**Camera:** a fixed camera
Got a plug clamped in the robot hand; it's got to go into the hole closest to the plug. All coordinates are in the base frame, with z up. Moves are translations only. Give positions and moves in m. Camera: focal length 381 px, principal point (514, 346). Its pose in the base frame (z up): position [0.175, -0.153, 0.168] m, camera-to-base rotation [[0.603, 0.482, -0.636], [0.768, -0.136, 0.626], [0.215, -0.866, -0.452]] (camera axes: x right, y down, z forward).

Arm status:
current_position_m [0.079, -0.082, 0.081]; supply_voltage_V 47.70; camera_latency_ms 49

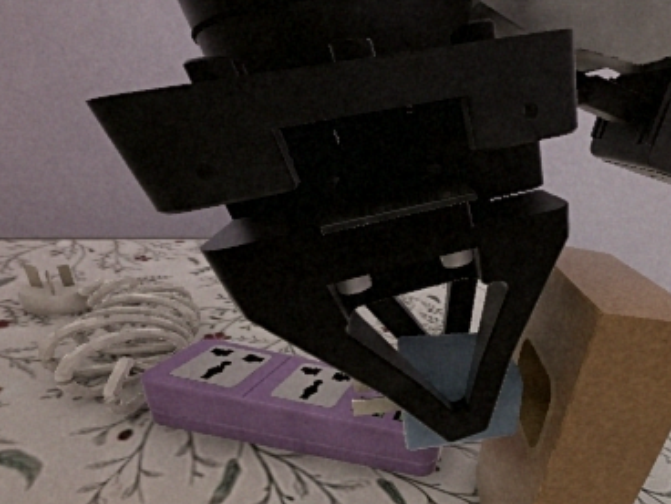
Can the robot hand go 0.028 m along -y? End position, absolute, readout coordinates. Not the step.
[0.079, -0.110, 0.081]
